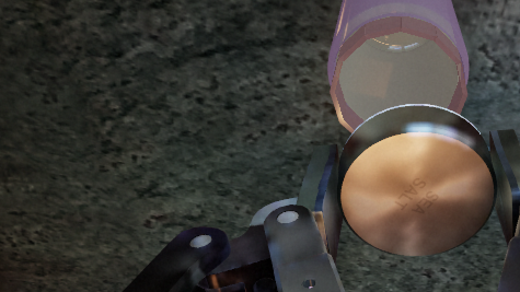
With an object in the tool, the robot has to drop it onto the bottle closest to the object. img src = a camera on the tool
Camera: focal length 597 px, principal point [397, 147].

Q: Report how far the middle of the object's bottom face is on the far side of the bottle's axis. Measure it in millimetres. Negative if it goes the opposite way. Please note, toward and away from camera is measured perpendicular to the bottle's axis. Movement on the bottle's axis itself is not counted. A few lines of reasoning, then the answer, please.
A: Leading end at [414, 170], bottle at [398, 93]
Gap along the axis ≈ 3.7 mm
Pushed straight on, it lands at [414, 163]
Its miss has a component of 71.3 px to the far side
Scale that way ≈ 3.03 px/mm
Offset = 71.3 / 3.03 = 23.5 mm
Answer: 23.5
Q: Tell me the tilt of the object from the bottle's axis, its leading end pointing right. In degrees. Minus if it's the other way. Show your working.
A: Leading end at [414, 170]
10 mm back along its center line: [416, 190]
If it were straight, that would be at [416, 189]
The difference has a component of 0.6 px right
At about 3.56 px/mm, that's 0.6 / 3.56 = 0.2 mm
Its rear end leans asin(0.2 / 10) = 1° that way, so its leading end points left
Answer: -1
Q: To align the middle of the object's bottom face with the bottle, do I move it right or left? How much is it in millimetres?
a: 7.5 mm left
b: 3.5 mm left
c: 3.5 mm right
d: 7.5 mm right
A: b
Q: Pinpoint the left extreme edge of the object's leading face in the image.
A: [339, 174]
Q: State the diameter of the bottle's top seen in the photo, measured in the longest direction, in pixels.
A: 136
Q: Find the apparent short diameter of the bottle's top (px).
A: 123
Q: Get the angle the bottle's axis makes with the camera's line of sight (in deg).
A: 25
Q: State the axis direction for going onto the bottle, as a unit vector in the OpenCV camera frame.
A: [-0.01, -0.50, 0.87]
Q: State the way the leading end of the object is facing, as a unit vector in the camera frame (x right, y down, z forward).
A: [-0.03, -0.52, 0.85]
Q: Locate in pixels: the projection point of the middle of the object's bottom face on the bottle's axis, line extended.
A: [399, 98]
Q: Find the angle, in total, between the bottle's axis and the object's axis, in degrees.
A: 2
